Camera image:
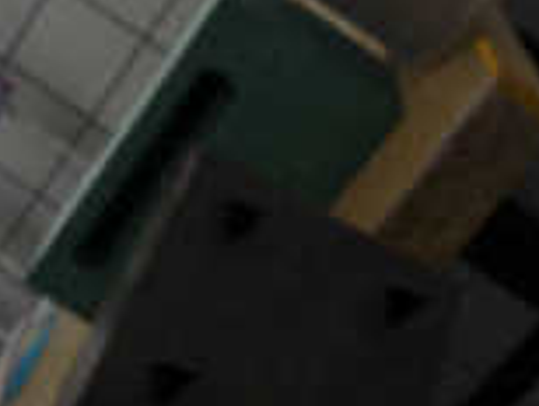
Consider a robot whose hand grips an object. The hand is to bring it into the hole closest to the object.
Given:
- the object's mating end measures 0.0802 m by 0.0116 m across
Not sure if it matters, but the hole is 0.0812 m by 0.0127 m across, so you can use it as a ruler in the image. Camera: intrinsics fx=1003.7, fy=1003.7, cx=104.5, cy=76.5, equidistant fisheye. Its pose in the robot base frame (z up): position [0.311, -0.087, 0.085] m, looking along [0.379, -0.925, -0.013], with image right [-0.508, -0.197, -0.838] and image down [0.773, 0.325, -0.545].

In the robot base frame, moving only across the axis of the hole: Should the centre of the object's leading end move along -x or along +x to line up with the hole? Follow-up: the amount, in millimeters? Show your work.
Move right ≈ -7.8 mm, along [-0.26, 0.00, -0.96]
Move to the far side ≈ -9.5 mm, along [0.96, 0.00, -0.26]
x: -7.8 × -0.26 + -9.5 × 0.96 = -7.1 mm
So: -x, 7.1 mm
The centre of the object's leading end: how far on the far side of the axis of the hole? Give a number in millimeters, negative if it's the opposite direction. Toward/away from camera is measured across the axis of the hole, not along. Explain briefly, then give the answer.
Leading end at x=148, y=264, hole at x=151, y=176
Gap along the axis ≈ 34.8 mm
Pushed straight in, it lands at x=165, y=210
Its miss has a component of 27.0 px to the far side
Scale that way ≈ 2.84 px/mm
Offset = 27.0 / 2.84 = 9.5 mm
So: 9.5
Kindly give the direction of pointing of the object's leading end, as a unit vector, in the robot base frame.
[0.19, -0.98, -0.06]
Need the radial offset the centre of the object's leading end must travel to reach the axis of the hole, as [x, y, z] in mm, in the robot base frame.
[-7.1, 0.0, 10.0]
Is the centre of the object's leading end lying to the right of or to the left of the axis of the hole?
right
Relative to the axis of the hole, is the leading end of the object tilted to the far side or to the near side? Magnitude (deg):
far side, 11°
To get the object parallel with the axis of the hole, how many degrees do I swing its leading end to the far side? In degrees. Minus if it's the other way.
-11
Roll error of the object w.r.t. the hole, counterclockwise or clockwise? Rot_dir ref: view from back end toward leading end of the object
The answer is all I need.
counterclockwise
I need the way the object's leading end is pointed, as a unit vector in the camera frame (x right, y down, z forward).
[0.15, -0.14, 0.98]
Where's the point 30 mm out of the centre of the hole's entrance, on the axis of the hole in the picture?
x=134, y=220
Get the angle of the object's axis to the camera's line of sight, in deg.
20°
